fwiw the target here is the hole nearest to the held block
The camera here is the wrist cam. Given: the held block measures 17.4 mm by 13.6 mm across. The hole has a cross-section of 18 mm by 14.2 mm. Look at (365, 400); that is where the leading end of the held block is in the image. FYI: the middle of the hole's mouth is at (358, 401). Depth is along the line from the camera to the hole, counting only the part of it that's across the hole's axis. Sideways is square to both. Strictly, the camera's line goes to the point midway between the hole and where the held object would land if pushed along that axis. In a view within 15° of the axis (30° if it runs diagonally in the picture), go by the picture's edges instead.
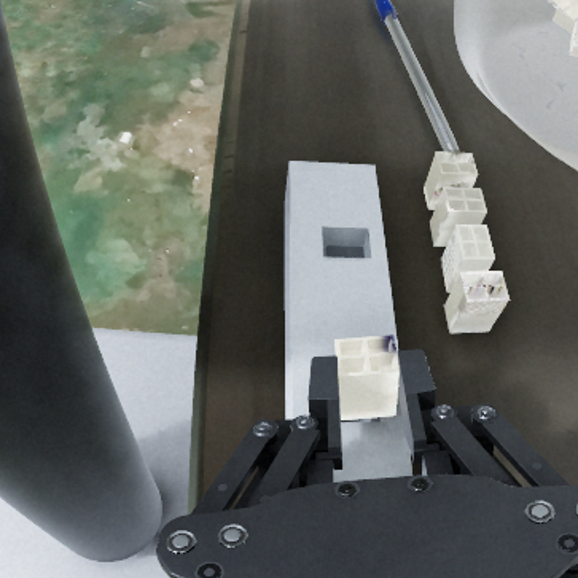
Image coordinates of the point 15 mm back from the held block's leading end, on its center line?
(366, 373)
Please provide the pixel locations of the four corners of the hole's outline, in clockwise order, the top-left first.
(329, 381), (384, 381), (388, 421), (331, 422)
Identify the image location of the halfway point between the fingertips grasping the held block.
(368, 374)
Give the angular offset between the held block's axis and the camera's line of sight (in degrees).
33
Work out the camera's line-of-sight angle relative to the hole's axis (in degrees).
25
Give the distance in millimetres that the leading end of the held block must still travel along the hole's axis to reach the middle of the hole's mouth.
2 mm
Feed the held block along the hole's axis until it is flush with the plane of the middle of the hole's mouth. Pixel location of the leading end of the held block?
(363, 403)
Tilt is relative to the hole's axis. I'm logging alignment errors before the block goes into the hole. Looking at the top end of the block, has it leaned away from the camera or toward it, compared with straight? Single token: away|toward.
away
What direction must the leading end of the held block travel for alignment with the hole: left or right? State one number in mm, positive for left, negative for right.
2
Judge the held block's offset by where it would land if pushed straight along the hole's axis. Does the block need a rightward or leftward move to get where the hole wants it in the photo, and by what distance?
Leftward, 2 mm
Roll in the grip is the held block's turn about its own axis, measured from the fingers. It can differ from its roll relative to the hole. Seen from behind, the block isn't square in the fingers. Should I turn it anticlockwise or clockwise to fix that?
clockwise
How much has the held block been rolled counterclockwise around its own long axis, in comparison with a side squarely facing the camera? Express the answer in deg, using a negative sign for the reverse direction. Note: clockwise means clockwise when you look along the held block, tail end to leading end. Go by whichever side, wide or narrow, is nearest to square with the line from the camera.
8
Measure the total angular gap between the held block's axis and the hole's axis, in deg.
13
